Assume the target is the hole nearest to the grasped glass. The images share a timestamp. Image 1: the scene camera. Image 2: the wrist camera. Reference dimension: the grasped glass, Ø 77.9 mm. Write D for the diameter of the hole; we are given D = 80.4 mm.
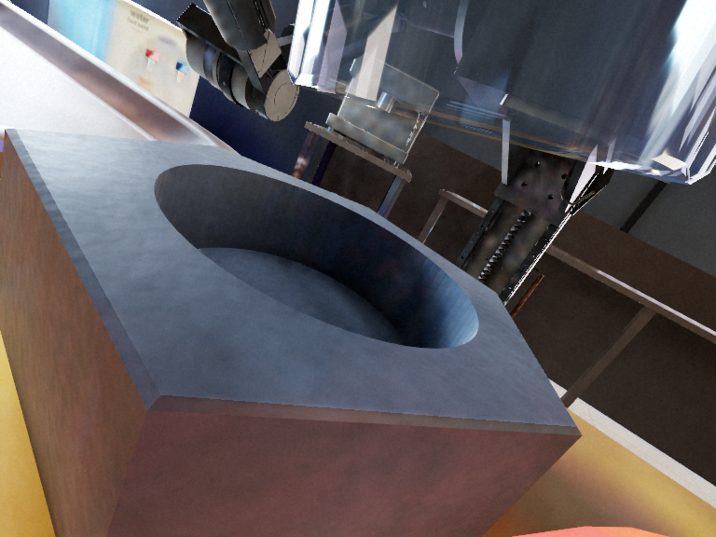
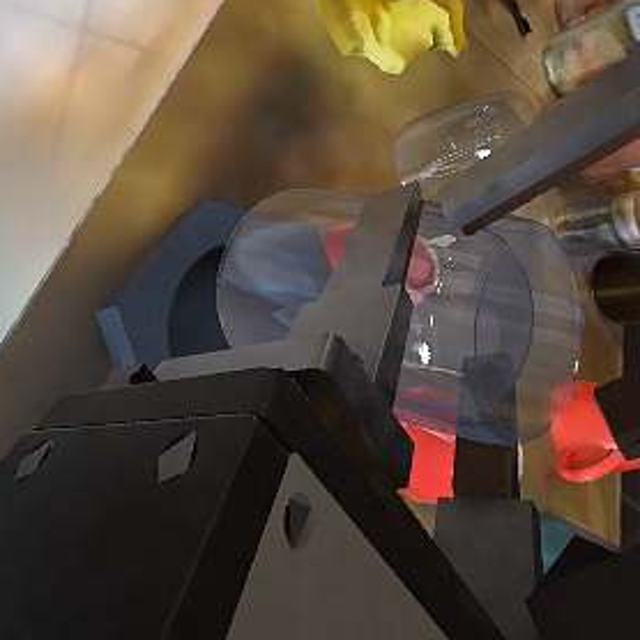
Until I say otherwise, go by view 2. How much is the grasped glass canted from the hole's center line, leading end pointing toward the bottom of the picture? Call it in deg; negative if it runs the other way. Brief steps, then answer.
Leading end at [298, 282]
50 mm back along its center line: [384, 299]
If it were straight, that would be at [376, 266]
The difference has a component of 33.5 px toward the bottom of the picture
At about 3.0 px/mm, that's 33.5 / 3.0 = 11.2 mm
Its back end leans asin(11.2 / 50) = 13° that way, so its leading end points toward the top of the picture
=> -13
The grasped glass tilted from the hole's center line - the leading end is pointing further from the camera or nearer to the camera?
Nearer
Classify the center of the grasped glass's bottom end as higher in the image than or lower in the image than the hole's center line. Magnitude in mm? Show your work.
Leading end at [298, 282], hole at [253, 324]
Gap along the axis ≈ 35.5 mm
Pushed straight in, it lands at [259, 289]
Its miss has a component of 33.7 px toward the top of the picture
Scale that way ≈ 2.19 px/mm
Offset = 33.7 / 2.19 = 15.4 mm
=> 15.4 mm higher
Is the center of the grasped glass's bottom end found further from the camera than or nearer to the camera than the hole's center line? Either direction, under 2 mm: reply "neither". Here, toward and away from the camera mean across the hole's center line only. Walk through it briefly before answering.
View 2: leading end at [298, 282], hole at [253, 324]
View 1: leading end at [469, 130], hole at [335, 237]
Let g be the gap along the axis, d the offset away from view 2's camera, and s the offset downward in view 2
s ≈ -15.4 mm
In view 2 it looks 19.9 mm out along the axis: 0.46 g + 0.89 d + 0.06 s = 19.9
In view 1 it looks 33.1 mm out along the axis: 0.96 g - 0.29 d - 0.04 s = 33.1
Solving: g = 35.4 mm, d = 5.1 mm
=> Further
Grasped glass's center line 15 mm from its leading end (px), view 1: [497, 50]
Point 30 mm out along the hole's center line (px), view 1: [390, 121]
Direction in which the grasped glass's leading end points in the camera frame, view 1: [-0.23, 0.88, 0.41]
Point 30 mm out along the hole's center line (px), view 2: [286, 322]
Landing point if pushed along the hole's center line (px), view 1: [391, 269]
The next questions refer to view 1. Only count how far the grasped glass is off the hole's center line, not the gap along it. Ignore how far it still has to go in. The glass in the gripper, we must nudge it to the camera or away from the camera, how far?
Away from the camera, 1.5 mm.
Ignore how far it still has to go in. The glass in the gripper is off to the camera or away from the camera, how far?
To the camera, 1.5 mm.
